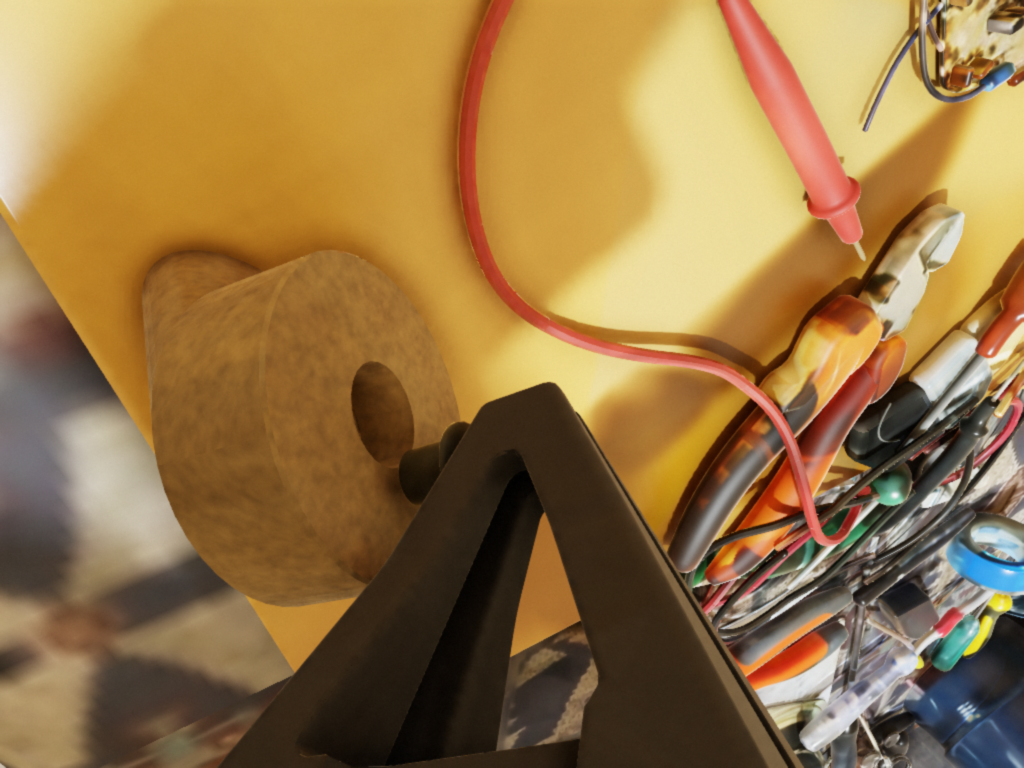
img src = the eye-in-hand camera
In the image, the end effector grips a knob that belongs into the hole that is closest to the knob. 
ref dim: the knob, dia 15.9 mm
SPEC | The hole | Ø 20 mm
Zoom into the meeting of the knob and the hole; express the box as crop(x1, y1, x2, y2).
crop(260, 310, 630, 680)
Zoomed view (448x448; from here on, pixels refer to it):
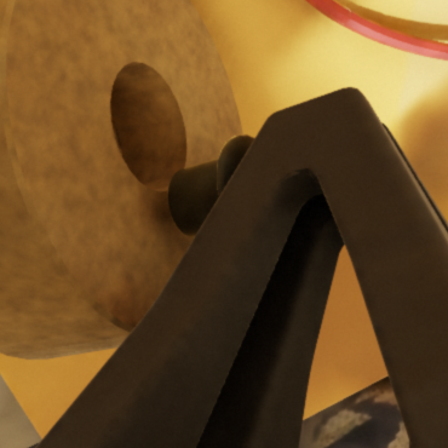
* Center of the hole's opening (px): (151, 126)
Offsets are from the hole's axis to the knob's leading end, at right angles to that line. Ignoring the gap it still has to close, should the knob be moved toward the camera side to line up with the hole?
No
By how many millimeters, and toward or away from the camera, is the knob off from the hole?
1 mm toward the camera.
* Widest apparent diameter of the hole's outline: 133 px
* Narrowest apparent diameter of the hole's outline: 71 px
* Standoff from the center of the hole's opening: 3 mm
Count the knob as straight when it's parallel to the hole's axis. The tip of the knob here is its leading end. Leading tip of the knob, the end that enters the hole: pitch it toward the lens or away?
Toward the lens
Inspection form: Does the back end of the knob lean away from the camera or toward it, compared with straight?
The back end leans 4.8° toward the camera.
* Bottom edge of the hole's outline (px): (166, 191)
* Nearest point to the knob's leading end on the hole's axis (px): (170, 121)
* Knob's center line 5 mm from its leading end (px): (215, 197)
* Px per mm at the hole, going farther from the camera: 3.5
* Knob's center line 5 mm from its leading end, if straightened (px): (216, 196)
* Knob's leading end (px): (187, 203)
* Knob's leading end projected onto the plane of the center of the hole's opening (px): (168, 207)
